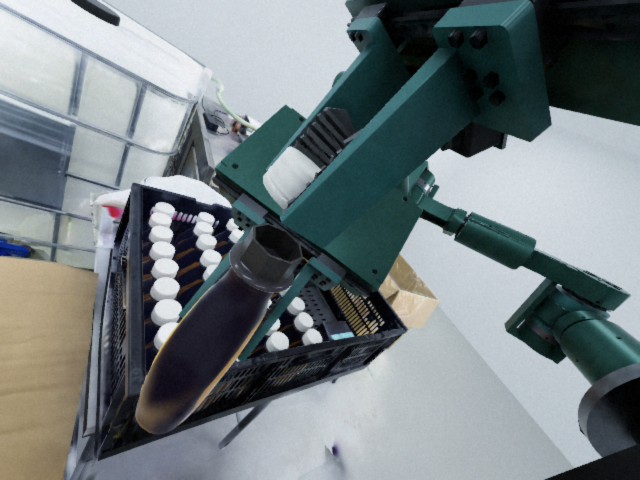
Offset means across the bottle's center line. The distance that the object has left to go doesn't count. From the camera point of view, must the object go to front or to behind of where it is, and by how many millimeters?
To behind, 2.2 mm
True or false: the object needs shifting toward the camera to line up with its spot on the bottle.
False
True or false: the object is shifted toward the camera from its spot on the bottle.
True
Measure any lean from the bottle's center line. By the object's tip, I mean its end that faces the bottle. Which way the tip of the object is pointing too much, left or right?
It points too much to the left.
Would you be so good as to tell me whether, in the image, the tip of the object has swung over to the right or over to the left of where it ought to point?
It has swung 8.6° over to the left.
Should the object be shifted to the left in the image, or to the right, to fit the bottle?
It should be shifted to the right.
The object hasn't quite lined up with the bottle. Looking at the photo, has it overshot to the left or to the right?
It has overshot to the left.
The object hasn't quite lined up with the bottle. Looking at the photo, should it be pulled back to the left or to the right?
It should be pulled back to the right.
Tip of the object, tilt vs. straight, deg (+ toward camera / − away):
4.2°
